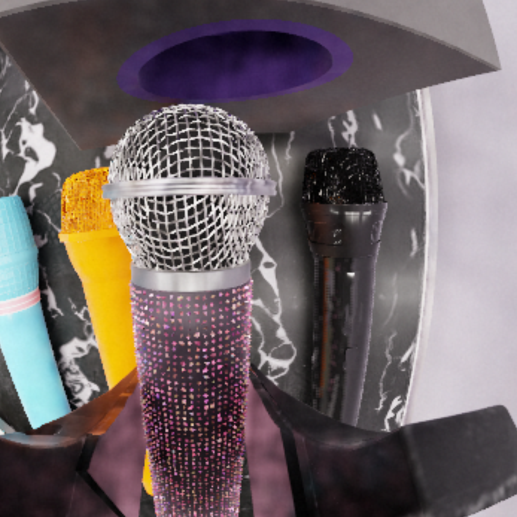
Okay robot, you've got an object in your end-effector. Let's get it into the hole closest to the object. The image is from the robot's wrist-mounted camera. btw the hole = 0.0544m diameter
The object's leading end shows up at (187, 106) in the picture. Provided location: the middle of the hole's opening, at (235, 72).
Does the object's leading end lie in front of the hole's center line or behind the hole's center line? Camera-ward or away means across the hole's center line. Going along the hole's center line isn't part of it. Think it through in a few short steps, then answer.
Leading end at (187, 106), hole at (235, 72)
Gap along the axis ≈ 6.5 mm
Pushed straight in, it lands at (185, 87)
Its miss has a component of 9.4 px away from the viewer
Scale that way ≈ 1.06 px/mm
Offset = 9.4 / 1.06 = 8.9 mm
So: behind
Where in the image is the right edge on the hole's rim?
(329, 70)
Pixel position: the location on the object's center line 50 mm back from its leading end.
(190, 266)
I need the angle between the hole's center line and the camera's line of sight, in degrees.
70°
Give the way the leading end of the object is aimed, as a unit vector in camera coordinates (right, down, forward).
[-0.01, -0.96, -0.29]
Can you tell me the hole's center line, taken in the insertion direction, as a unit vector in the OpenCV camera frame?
[-0.11, -0.95, -0.29]
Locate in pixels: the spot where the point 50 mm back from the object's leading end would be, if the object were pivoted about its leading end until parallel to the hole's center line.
(206, 265)
